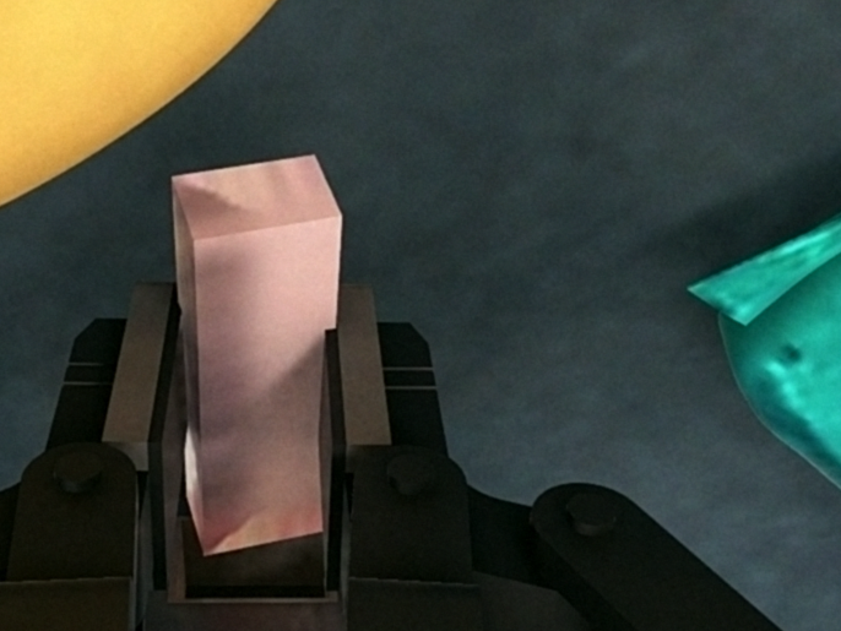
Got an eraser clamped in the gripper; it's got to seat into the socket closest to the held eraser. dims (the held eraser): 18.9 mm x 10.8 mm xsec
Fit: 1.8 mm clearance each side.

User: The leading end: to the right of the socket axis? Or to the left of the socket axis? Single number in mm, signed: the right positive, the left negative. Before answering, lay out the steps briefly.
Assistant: Leading end at (256, 515), socket at (253, 558)
Gap along the axis ≈ 2.7 mm
Pushed straight in, it lands at (256, 526)
Its miss has a component of 3.4 px to the right
Scale that way ≈ 6.64 px/mm
Offset = 3.4 / 6.64 = 0.5 mm
=> 0.5
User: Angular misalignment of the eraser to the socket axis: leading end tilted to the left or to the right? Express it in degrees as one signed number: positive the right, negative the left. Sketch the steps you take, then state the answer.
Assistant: Leading end at (256, 515)
50 mm back along its center line: (259, 292)
If it were straight, that would be at (251, 263)
The difference has a component of 7.5 px to the right
At about 7.94 px/mm, that's 7.5 / 7.94 = 0.9 mm
Its back end leans asin(0.9 / 50) = 1° that way, so its leading end points to the left
=> -1
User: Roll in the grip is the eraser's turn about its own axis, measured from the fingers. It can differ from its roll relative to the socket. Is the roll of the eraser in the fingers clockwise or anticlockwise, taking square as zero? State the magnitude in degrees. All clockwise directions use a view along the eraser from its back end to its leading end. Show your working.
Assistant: Across its leading end, its midline runs from (195, 529) to (315, 501)
Square in the fingers, that would run from (193, 514) to (318, 516)
So it's rolled about 16° anticlockwise
=> 16° anticlockwise
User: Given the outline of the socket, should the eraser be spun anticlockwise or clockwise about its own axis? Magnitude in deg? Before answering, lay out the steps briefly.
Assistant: Across its leading end, its midline runs from (195, 529) to (315, 501)
Matched to the socket, that would run from (193, 514) to (318, 516)
So it's rolled about 16° anticlockwise
=> 16° clockwise
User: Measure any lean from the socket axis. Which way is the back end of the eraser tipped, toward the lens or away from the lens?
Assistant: Toward the lens
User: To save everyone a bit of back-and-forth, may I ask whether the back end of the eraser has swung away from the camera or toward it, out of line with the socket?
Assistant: Toward
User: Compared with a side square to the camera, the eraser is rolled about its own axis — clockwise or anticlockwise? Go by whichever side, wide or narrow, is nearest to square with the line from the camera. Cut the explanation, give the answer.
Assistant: Anticlockwise
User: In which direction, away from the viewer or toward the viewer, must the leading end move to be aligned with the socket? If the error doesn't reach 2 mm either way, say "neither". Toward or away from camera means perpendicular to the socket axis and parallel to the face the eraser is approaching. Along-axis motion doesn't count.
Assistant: Toward
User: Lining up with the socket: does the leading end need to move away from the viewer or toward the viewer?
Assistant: Toward
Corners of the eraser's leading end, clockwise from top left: (186, 500), (305, 473), (326, 530), (203, 560)
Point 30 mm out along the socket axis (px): (250, 419)
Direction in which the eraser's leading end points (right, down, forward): [-0.05, 0.69, 0.72]
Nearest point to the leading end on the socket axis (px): (253, 546)
